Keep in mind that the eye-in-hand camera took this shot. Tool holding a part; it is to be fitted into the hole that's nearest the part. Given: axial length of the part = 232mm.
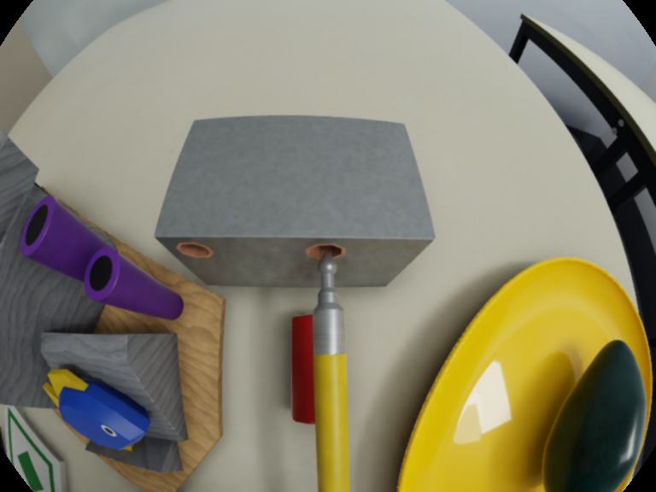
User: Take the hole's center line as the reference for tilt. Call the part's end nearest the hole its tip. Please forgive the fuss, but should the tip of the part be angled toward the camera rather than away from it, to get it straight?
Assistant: No
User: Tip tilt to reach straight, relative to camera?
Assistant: 3° away from the camera.
